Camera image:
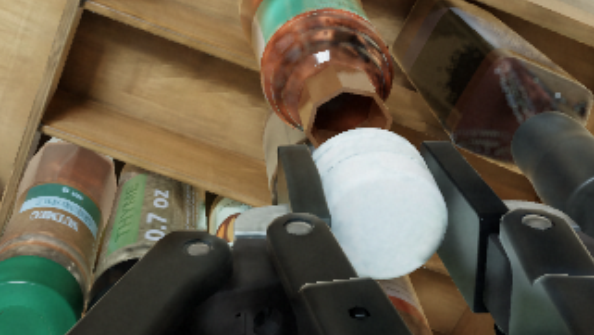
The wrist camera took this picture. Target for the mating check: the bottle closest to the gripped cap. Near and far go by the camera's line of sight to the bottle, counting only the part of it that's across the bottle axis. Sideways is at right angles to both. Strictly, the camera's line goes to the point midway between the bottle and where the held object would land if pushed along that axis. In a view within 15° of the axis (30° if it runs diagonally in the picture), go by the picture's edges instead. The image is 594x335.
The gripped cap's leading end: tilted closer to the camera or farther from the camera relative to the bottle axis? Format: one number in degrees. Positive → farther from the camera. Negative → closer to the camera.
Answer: +1
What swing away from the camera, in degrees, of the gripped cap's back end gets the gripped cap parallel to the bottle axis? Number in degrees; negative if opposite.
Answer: +1
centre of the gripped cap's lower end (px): [363, 181]
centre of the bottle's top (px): [348, 126]
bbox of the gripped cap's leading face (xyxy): [302, 126, 425, 233]
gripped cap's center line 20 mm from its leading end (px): [384, 230]
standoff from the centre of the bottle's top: 27 mm
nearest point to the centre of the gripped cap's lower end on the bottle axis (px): [371, 178]
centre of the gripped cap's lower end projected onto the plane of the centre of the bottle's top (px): [342, 129]
